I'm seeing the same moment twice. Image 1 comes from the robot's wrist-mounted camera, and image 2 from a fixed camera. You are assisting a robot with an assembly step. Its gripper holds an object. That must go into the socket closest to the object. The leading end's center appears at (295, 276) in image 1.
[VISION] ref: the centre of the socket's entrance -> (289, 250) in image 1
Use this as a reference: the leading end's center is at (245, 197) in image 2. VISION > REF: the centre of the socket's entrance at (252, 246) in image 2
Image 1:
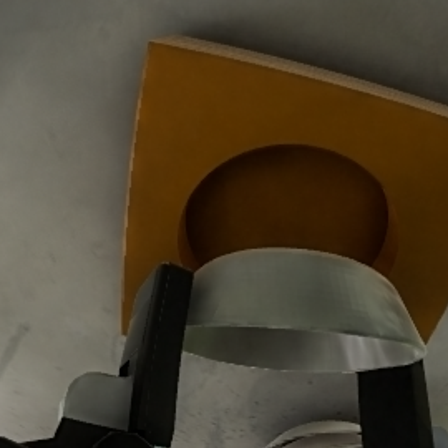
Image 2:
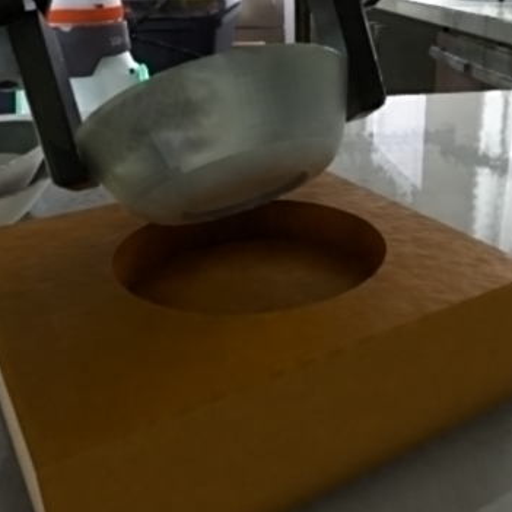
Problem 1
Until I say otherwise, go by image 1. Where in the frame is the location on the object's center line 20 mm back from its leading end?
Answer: (290, 347)

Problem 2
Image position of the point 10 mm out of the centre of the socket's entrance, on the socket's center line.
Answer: (291, 269)

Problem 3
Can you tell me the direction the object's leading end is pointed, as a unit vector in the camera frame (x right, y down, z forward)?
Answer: [0.05, -0.84, 0.55]

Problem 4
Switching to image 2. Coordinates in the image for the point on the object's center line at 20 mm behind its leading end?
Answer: (219, 121)

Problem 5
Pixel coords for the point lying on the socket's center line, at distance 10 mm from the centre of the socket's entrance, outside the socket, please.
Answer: (249, 209)

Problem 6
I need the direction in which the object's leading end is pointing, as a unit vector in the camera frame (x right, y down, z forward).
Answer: [0.34, 0.93, -0.10]

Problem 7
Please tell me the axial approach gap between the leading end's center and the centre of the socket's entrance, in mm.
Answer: 13.3 mm

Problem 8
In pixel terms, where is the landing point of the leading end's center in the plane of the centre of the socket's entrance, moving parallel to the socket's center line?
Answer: (248, 246)

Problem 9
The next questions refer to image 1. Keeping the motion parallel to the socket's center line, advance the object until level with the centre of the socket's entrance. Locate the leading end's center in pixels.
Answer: (292, 251)

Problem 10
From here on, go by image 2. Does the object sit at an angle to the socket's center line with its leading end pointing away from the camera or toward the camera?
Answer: Toward

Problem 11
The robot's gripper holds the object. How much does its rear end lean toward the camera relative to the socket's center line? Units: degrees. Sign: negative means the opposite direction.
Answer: -31

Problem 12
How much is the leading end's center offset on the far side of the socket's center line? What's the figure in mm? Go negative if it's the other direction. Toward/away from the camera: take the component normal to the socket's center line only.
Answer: -0.4

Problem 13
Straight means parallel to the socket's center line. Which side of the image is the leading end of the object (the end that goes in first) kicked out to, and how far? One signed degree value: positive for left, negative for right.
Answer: -16°

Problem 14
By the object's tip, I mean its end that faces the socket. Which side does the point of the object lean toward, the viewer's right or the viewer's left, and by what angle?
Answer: The viewer's right, 16°

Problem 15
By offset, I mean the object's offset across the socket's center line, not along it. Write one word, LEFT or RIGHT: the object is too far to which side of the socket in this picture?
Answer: LEFT

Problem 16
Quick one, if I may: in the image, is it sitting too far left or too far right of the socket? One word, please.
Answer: left
